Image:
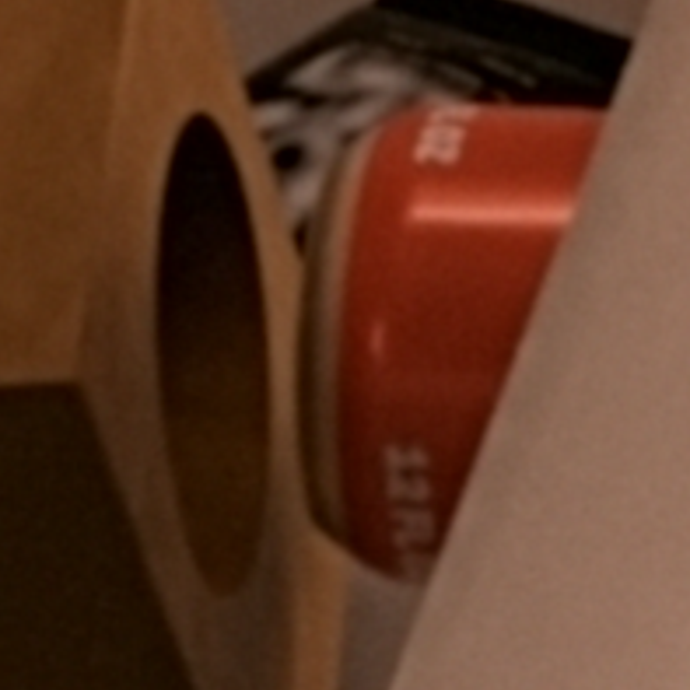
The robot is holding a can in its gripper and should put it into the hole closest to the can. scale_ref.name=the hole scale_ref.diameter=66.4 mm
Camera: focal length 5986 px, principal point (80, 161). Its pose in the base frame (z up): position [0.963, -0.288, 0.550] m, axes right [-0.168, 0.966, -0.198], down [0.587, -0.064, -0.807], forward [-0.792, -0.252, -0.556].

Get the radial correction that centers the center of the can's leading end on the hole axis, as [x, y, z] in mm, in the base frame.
[0.8, 0.0, -0.9]
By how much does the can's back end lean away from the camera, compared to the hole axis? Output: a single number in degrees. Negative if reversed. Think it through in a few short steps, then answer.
If it were straight, the can would be seen about 78° from end-on
It's seen about 78° from end-on
Its back end leans 78 - 78 = 0°
Answer: 0
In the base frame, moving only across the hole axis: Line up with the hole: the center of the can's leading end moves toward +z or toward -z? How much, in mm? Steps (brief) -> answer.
Move toward the bottom of the picture ≈ 1.2 mm, along [0.60, 0.00, -0.80]
Move further from the camera ≈ -0.1 mm, along [-0.80, 0.00, -0.60]
z: 1.2 × -0.8 + -0.1 × -0.6 = -0.9 mm
Answer: -z, 0.9 mm
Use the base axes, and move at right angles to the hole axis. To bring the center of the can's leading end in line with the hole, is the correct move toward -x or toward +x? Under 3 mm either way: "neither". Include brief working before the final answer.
Move toward the bottom of the picture ≈ 1.2 mm, along [0.60, 0.00, -0.80]
Move further from the camera ≈ -0.1 mm, along [-0.80, 0.00, -0.60]
x: 1.2 × 0.6 + -0.1 × -0.8 = 0.8 mm
Answer: neither
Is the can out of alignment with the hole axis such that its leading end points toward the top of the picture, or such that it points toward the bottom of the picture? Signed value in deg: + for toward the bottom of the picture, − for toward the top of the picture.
-6
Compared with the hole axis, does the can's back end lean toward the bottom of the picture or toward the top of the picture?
down
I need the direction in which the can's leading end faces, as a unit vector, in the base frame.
[-0.06, -0.99, 0.10]
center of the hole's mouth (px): (215, 355)
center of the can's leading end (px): (332, 339)
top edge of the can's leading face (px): (342, 142)
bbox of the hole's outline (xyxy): [155, 112, 271, 600]
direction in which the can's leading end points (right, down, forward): [-0.97, -0.05, 0.24]
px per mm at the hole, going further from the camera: 1.7
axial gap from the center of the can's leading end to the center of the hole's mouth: 16.3 mm
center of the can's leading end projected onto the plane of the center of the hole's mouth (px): (215, 346)
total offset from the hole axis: 1.2 mm
